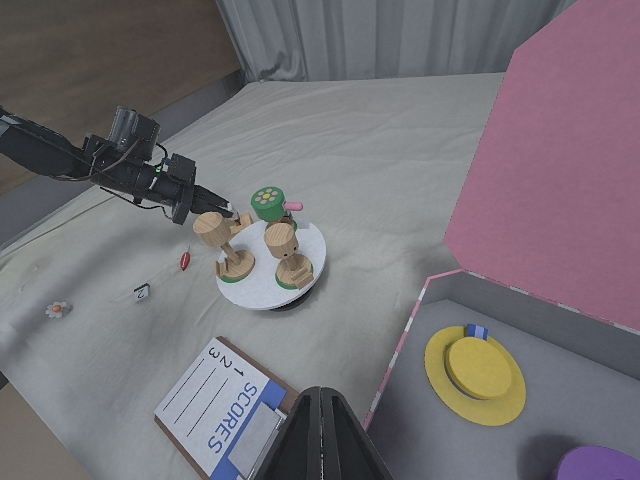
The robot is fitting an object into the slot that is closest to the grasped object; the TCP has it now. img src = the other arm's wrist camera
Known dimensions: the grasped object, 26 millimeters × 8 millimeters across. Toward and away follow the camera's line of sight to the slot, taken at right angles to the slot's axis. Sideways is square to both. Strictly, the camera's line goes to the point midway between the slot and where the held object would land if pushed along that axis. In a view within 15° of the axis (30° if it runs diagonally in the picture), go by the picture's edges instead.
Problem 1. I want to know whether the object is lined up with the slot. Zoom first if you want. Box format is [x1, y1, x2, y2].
[200, 180, 300, 280]
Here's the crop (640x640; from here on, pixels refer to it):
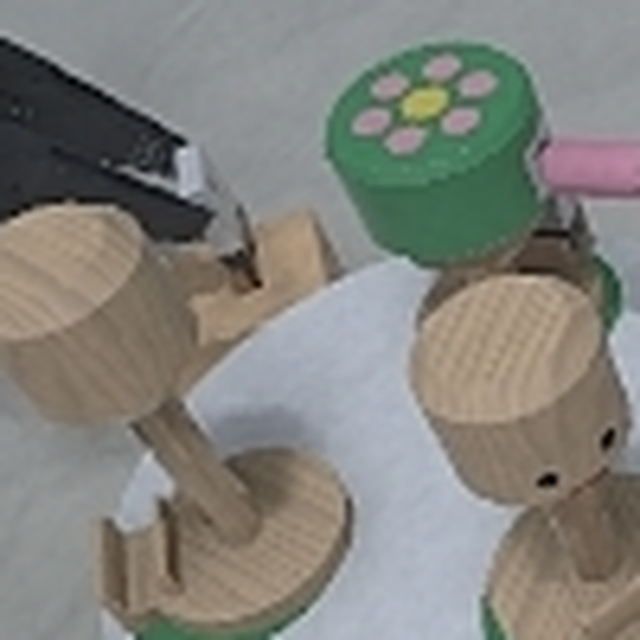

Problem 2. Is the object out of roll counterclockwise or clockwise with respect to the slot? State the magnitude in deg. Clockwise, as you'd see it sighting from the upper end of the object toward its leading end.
Hard to tell from this view: somewhere between 15° clockwise and 16° counterclockwise. A closer look or another angle would help.

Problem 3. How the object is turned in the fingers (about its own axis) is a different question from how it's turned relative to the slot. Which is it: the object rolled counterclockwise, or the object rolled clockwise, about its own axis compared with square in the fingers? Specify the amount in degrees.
Can't tell exactly from this view: probably between 7° clockwise and 25° counterclockwise. A closer look or another angle would help.

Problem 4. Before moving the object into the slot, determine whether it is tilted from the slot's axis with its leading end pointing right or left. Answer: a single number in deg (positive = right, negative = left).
3

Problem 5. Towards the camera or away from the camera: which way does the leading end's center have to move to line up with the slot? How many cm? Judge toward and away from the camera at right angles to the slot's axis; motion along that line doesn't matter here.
Hard to tell from this view: somewhere between 0.5 cm towards and 1.0 cm away. I'd look again from closer, or from another side.

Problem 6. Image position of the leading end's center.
(241, 247)

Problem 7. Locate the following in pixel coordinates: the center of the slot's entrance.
(244, 267)

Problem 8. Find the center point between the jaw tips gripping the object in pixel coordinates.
(206, 197)

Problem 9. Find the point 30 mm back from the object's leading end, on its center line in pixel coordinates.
(196, 180)

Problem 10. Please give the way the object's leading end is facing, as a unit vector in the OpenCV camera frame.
[0.21, 0.63, 0.75]

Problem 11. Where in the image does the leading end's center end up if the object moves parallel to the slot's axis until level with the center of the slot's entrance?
(248, 259)

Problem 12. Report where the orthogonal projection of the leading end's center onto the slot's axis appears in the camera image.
(236, 254)
